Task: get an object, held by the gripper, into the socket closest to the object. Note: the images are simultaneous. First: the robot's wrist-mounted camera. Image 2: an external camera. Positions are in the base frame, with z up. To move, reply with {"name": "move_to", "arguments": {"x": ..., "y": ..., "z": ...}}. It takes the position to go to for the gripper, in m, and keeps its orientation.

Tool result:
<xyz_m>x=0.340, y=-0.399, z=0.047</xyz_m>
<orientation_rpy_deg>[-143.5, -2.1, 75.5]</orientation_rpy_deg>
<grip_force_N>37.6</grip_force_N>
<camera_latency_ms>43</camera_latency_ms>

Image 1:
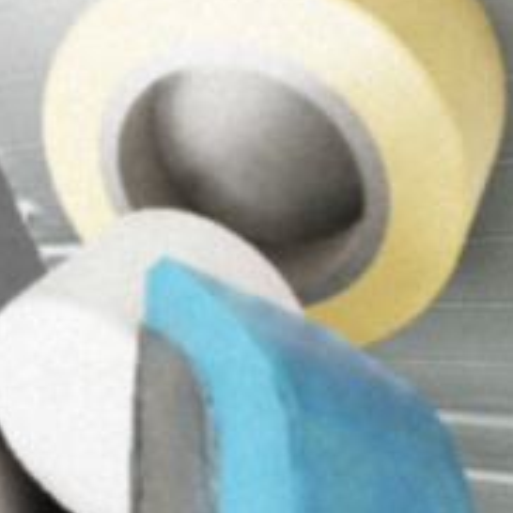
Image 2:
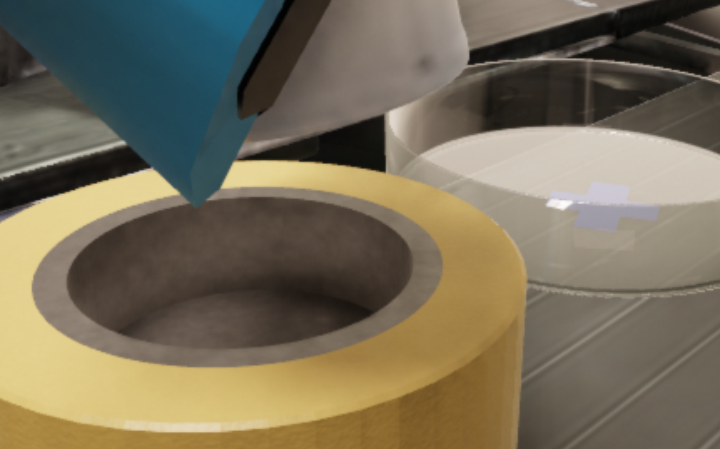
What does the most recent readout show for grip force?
37.6 N
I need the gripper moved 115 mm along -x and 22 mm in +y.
{"name": "move_to", "arguments": {"x": 0.225, "y": -0.377, "z": 0.047}}
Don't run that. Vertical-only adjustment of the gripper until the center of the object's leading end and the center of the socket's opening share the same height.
{"name": "move_to", "arguments": {"x": 0.340, "y": -0.399, "z": 0.021}}
